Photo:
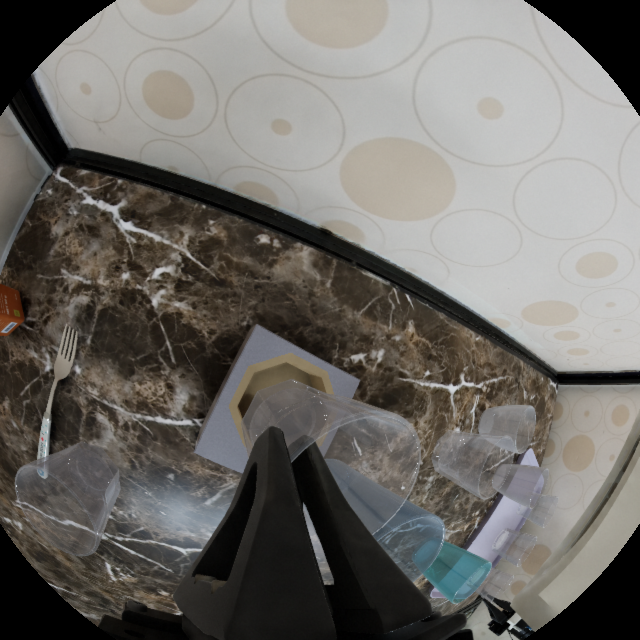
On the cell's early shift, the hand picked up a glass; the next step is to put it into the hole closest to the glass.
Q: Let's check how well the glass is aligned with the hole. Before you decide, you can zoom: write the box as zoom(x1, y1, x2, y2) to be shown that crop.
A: zoom(150, 310, 370, 530)
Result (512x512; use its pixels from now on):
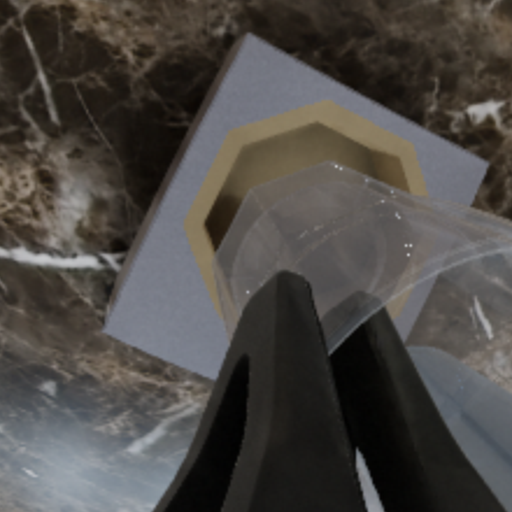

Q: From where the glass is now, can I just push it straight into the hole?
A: Not yet. Tilt the glass's rear end 6° to the left and 8° toward the top of the picture, pivoting on its leading end. Move the glass 2.0 mm to the right and 8.1 mm toward the top of the picture. Then guide it straight in.
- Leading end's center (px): (316, 261)
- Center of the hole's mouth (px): (317, 231)
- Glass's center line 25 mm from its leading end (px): (346, 295)
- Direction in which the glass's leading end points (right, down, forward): [-0.44, -0.04, 0.90]
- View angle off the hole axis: 18°
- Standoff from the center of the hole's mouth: 7.0 mm
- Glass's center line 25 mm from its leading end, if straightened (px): (337, 284)
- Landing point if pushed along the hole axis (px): (311, 255)
